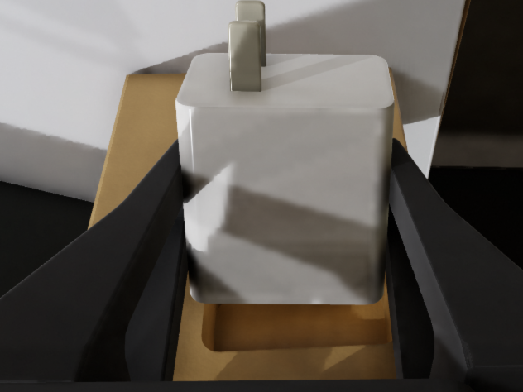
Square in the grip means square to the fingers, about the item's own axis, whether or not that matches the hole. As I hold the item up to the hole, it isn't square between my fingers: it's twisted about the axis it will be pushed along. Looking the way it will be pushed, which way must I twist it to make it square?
Counterclockwise

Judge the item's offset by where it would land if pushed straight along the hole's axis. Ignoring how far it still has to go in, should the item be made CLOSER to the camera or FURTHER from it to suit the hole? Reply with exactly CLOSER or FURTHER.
FURTHER

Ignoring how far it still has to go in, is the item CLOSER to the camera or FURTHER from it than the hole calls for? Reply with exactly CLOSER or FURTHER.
CLOSER

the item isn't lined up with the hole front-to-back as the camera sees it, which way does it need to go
back, away from the camera

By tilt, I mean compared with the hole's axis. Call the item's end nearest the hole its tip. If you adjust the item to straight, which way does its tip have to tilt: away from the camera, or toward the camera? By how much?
Away from the camera, 14 degrees

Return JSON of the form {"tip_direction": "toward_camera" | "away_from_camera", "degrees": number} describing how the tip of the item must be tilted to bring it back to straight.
{"tip_direction": "away_from_camera", "degrees": 14}

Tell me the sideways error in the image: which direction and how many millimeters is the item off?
Left, 2.3 mm

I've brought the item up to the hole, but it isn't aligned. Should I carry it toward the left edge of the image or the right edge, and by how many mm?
The right edge, 2.3 mm

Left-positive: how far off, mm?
2.3 mm

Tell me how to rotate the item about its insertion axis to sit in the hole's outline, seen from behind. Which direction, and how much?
Counterclockwise, 3 degrees
